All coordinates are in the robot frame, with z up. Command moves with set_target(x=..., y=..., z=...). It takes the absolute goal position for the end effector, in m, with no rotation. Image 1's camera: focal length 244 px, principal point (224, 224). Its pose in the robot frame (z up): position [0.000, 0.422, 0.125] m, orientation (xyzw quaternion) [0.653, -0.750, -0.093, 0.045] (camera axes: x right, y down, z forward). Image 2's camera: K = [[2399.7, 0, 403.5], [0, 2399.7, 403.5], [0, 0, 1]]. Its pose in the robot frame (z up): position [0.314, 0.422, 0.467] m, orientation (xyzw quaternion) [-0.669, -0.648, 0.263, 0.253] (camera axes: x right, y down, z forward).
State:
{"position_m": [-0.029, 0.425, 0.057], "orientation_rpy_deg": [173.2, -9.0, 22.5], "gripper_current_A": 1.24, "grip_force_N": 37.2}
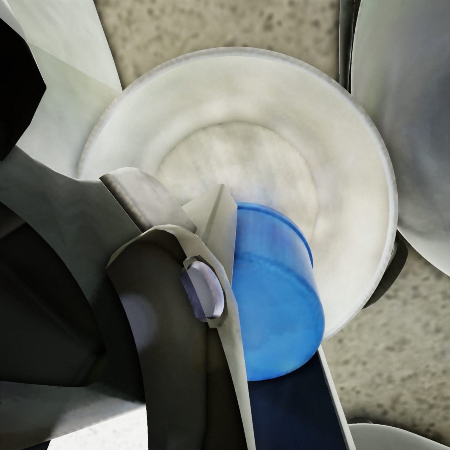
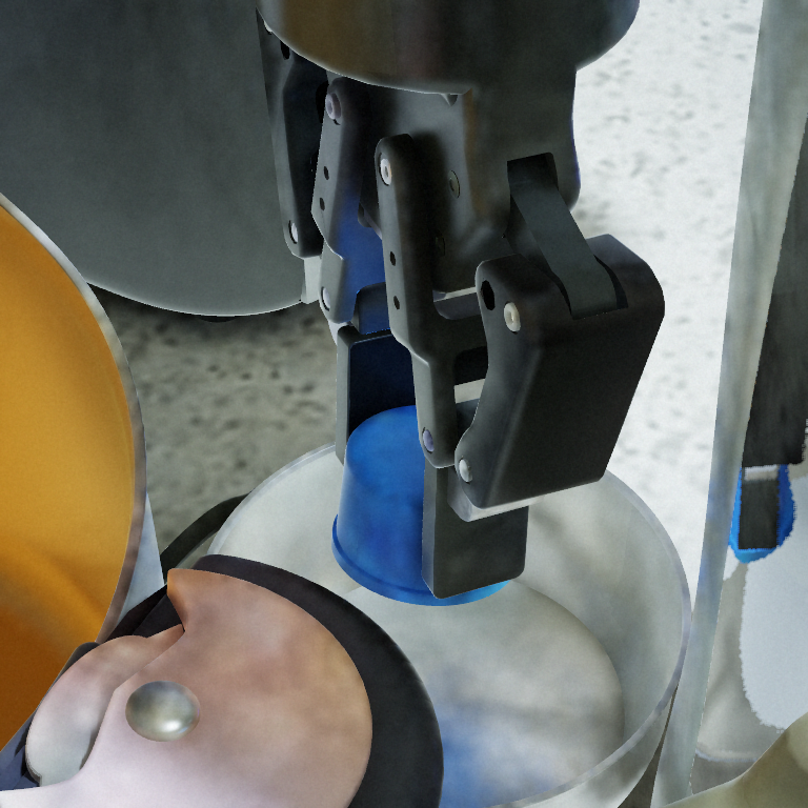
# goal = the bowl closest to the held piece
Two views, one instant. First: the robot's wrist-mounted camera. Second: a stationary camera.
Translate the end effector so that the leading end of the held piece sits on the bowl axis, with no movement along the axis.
set_target(x=-0.019, y=0.428, z=0.057)

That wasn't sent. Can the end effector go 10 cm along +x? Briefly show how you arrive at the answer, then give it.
Now at [-0.029, 0.425, 0.057]
Move by [0.100, 0.000, 0.000]
x: -0.029 + 0.100 = 0.071
y: 0.425 + 0.000 = 0.425
z: 0.057 + 0.000 = 0.057
=> set_target(x=0.071, y=0.425, z=0.057)

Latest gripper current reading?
1.24 A
